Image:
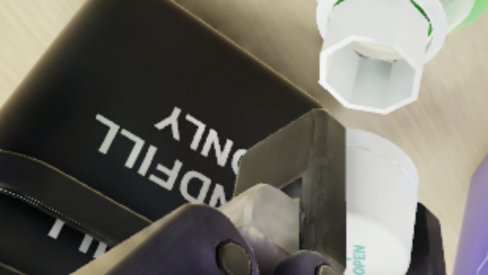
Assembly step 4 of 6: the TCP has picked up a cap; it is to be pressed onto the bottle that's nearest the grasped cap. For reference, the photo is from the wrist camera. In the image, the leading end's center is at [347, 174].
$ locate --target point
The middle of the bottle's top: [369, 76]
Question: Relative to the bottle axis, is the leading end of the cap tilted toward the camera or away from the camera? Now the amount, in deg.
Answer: 1 degree away
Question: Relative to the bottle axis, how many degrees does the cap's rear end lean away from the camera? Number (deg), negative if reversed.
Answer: -1
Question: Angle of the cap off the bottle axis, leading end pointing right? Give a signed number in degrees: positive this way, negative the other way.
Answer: -1
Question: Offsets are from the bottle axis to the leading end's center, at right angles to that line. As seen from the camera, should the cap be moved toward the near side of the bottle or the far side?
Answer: near
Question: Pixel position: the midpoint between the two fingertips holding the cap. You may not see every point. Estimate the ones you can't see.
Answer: [344, 184]
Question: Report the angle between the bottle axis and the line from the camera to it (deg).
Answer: 44
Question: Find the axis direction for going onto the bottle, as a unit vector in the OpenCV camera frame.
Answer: [0.12, -0.72, 0.68]
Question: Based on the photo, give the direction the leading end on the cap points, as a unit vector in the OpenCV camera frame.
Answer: [0.10, -0.72, 0.69]
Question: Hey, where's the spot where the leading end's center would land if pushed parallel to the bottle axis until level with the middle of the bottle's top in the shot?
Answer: [366, 91]
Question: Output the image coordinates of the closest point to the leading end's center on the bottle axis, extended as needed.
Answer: [351, 159]
